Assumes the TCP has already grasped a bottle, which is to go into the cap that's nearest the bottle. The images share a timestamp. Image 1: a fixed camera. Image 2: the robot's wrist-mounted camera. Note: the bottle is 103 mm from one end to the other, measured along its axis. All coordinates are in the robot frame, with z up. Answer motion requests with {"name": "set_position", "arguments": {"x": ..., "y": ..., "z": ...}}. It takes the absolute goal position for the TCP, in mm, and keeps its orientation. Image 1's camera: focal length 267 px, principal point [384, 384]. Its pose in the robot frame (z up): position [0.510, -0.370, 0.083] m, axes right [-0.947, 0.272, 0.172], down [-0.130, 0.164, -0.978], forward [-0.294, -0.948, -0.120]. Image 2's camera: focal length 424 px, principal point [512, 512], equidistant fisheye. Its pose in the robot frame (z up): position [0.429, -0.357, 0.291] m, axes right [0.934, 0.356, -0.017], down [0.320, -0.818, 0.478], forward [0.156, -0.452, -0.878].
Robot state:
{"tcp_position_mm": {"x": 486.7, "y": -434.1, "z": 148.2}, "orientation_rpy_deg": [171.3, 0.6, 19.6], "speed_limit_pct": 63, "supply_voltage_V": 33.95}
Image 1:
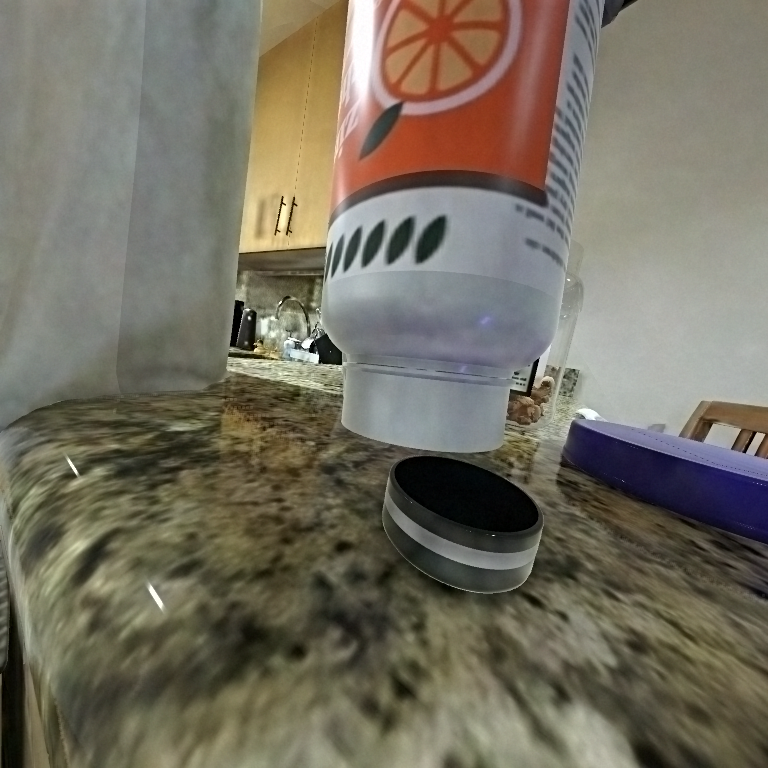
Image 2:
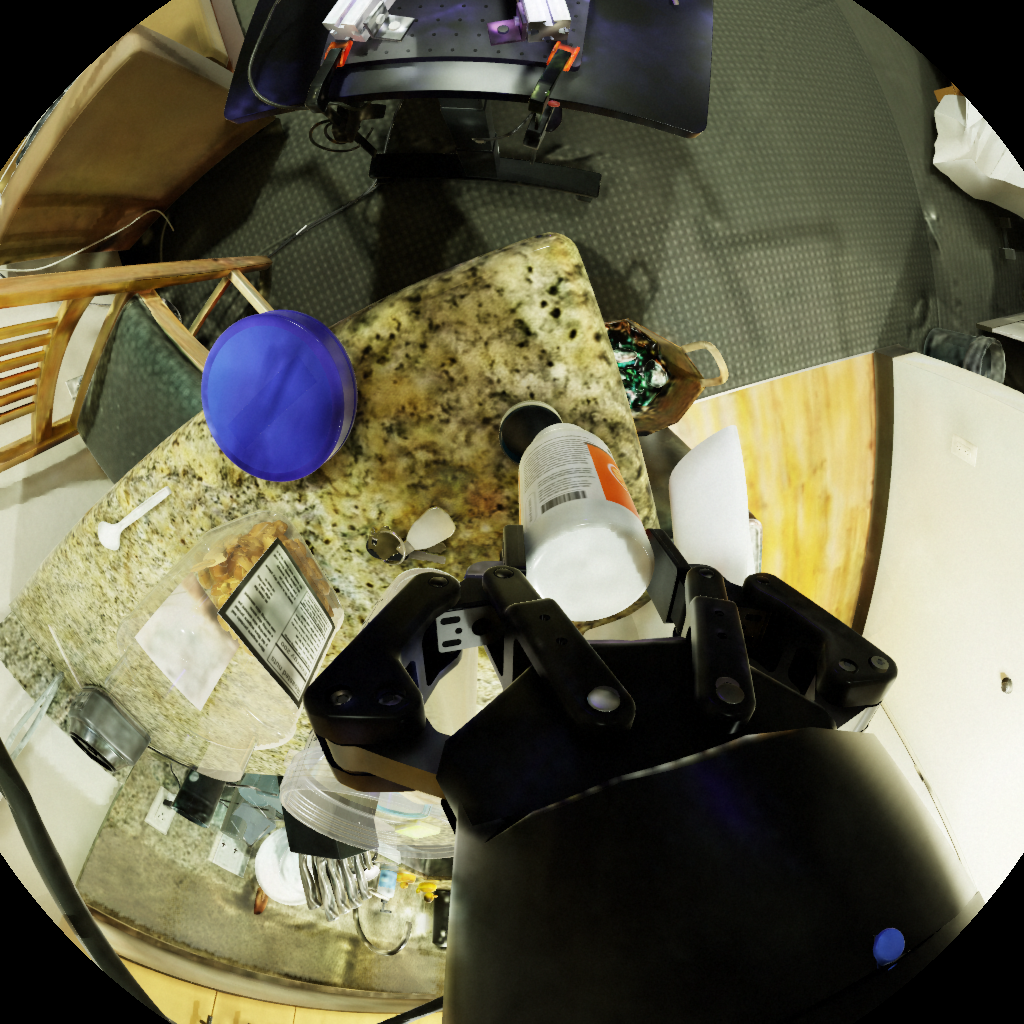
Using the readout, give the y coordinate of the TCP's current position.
-434.1
